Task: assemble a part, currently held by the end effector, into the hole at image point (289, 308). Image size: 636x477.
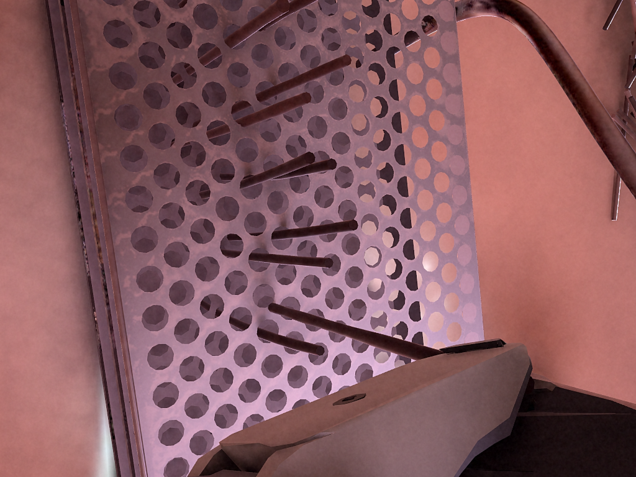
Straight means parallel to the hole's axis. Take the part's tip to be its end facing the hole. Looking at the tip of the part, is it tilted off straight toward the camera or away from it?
Away
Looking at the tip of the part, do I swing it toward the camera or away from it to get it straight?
Toward
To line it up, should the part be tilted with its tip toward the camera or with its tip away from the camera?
Tilt it 7° with its tip toward the camera.
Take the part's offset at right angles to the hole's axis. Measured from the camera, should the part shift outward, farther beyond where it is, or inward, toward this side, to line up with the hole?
Outward
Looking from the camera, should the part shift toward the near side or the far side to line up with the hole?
Far side
